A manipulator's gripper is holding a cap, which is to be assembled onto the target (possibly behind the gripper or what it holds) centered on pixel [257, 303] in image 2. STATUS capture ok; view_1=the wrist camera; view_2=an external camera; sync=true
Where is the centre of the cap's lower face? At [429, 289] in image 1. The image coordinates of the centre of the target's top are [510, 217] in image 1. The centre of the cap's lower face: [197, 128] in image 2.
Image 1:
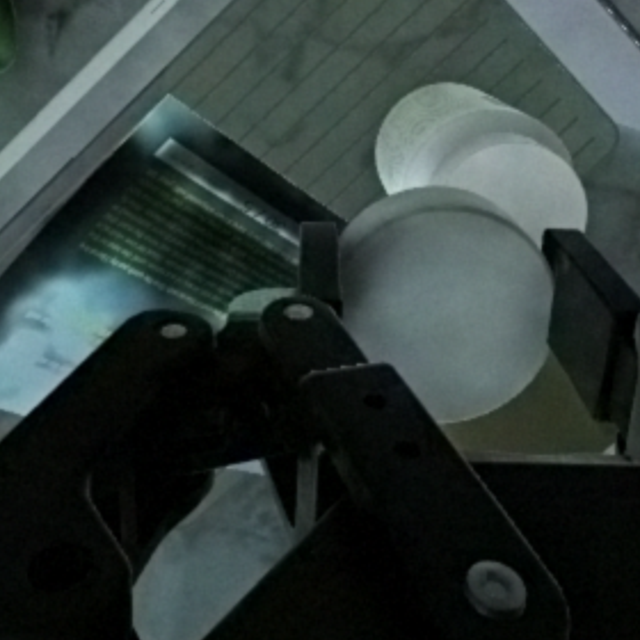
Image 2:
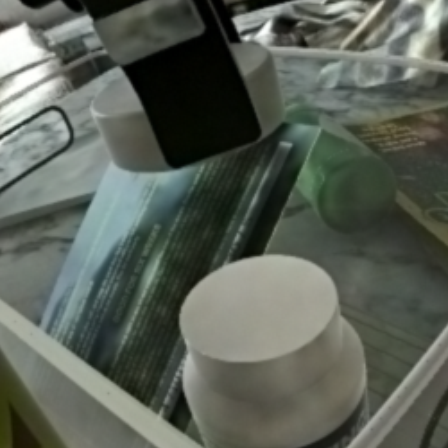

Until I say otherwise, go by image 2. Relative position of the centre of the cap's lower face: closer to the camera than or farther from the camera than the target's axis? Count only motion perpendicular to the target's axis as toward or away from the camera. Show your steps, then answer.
Image 2: leading end at [197, 128], target at [257, 303]
Image 1: leading end at [429, 289], target at [510, 217]
Let g be the gap along the axis, d the offset away from image 2's camera, and s the offset to the right in image 2
s ≈ -2.6 mm
In image 2 it looks 47.2 mm out along the axis: 0.77 g + 0.64 d + 0.01 s = 47.2
In image 1 it looks -0.9 mm out along the axis: 0.38 g - 0.6 d - 0.7 s = -0.9
Solving: g = 37.7 mm, d = 28.4 mm
Answer: Farther

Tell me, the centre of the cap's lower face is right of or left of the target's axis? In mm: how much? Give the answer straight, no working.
Left, 2.6 mm
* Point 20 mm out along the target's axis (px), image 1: [534, 240]
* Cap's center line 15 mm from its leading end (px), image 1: [442, 318]
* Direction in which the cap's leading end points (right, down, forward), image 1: [-0.01, -0.22, 0.98]
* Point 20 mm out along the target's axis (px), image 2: [240, 238]
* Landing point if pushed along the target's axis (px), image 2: [231, 245]
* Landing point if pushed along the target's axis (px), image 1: [404, 237]

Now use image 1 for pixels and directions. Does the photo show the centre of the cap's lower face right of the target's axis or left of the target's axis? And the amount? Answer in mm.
Left, 28.2 mm
